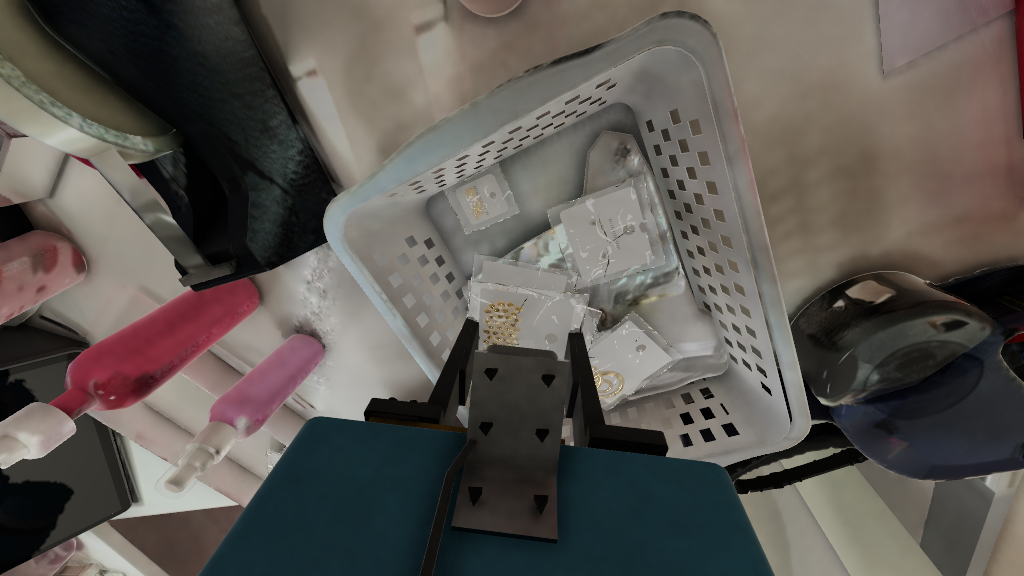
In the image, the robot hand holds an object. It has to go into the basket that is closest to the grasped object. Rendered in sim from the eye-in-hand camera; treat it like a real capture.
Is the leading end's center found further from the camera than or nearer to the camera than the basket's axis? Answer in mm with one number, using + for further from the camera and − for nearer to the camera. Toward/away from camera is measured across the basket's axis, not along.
-4.8
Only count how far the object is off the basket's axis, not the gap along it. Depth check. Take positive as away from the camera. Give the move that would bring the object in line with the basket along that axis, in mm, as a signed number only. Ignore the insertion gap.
+4.8
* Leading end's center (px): x=528, y=337
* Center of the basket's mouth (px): x=584, y=338
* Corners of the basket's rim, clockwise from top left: x=330, y=220, x=698, y=23, x=800, y=437, x=526, y=498
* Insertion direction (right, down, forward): [0.10, -0.46, 0.88]
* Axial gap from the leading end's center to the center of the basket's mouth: 6.2 mm
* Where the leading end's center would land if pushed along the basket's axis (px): x=529, y=330
